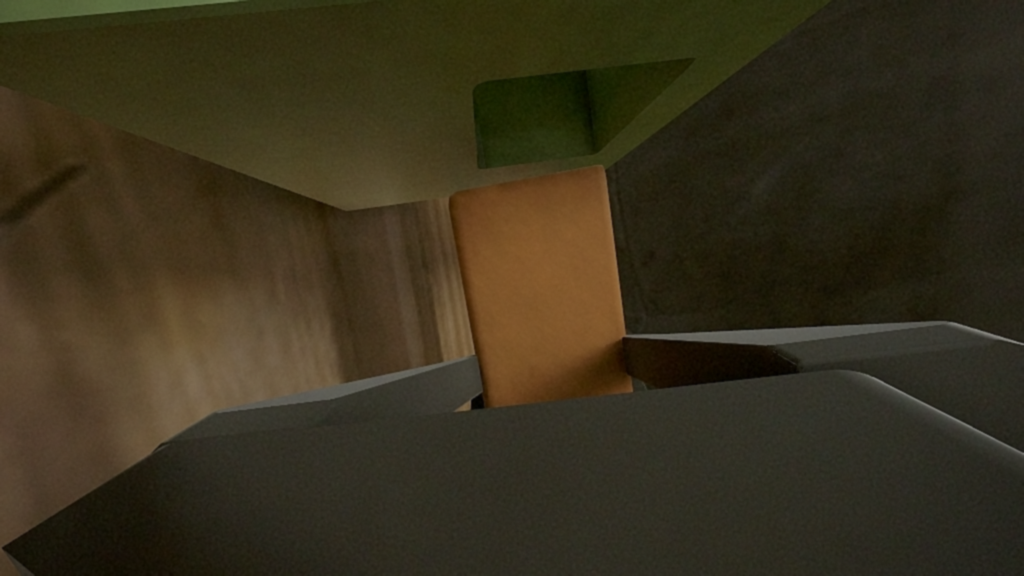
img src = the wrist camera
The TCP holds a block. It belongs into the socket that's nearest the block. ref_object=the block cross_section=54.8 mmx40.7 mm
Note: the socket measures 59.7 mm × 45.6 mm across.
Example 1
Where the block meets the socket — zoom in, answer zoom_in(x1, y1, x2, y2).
zoom_in(270, 0, 840, 570)
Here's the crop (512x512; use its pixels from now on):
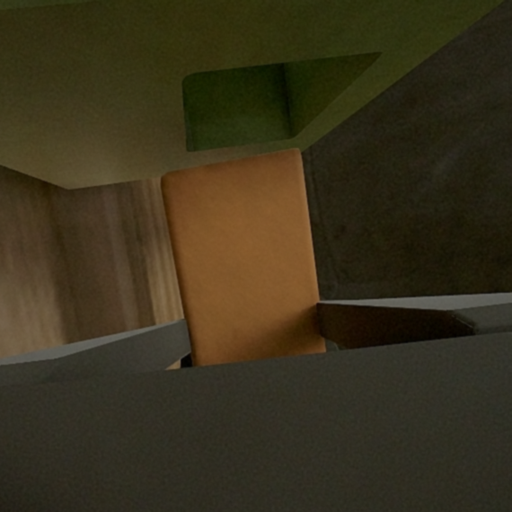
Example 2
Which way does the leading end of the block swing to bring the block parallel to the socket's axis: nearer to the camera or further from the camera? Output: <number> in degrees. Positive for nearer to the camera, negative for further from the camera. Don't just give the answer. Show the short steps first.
Leading end at [231, 173]
50 mm back along its center line: [251, 305]
If it were straight, that would be at [250, 306]
The difference has a component of 0.8 px further from the camera
At about 0.71 px/mm, that's 0.8 / 0.71 = 1.1 mm
Its tail end leans asin(1.1 / 50) = 1° that way, so its leading end points nearer to the camera
So: -1
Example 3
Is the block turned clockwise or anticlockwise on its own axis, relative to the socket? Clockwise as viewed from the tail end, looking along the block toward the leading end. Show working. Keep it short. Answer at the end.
Across its leading end, its midline runs from [178, 182] to [286, 163]
Matched to the socket, that would run from [177, 181] to [284, 165]
So it's rolled about 10° anticlockwise
So: Anticlockwise
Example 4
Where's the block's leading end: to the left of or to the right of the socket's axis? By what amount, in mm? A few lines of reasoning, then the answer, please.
Leading end at [231, 173], socket at [256, 117]
Gap along the axis ≈ 13.6 mm
Pushed straight in, it lands at [225, 135]
Its miss has a component of 32.6 px to the left
Scale that way ≈ 2.99 px/mm
Offset = 32.6 / 2.99 = 10.9 mm
So: 10.9 mm left
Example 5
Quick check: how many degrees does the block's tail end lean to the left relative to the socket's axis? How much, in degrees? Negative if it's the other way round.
0
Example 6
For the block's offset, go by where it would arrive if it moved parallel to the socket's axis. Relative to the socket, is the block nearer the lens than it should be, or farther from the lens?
Farther
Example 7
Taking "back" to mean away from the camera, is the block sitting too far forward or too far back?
too far back
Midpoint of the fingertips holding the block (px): [253, 325]
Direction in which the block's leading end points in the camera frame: [-0.16, -0.98, -0.12]
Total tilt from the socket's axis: 1 degree
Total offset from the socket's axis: 16.0 mm
